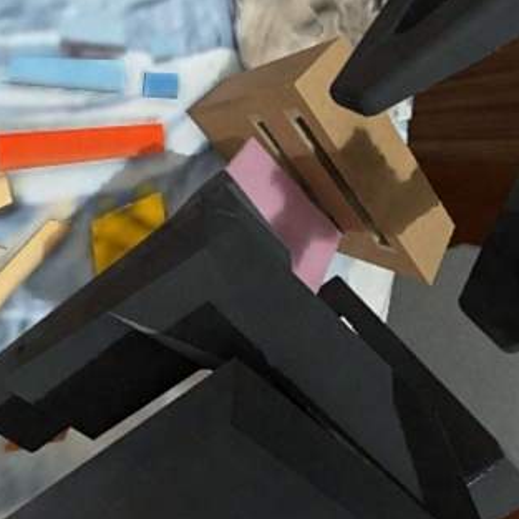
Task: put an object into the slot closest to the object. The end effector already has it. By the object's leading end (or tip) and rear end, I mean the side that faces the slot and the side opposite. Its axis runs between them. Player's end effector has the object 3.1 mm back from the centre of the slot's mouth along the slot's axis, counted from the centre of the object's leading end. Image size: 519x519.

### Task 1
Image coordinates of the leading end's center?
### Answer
(297, 187)
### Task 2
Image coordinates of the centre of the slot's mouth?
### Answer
(301, 181)
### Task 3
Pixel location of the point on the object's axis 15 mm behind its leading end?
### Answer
(282, 213)
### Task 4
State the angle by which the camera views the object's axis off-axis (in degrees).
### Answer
63
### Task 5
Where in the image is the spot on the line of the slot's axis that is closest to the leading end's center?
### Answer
(297, 186)
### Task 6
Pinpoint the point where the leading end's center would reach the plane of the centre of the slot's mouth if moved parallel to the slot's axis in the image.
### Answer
(301, 182)
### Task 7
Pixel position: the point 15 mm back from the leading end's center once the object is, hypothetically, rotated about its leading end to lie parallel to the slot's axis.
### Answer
(278, 212)
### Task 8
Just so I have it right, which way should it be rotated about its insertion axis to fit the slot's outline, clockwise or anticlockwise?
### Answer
Clockwise
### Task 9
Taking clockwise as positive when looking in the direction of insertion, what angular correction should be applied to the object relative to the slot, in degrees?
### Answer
6°
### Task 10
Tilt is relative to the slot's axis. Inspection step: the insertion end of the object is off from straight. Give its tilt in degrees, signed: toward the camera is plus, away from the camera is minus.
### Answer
-5°
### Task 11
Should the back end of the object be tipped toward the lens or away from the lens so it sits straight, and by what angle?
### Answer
Away from the lens, 5°
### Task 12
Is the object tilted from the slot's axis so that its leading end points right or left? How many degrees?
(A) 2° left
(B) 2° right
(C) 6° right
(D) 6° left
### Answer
D
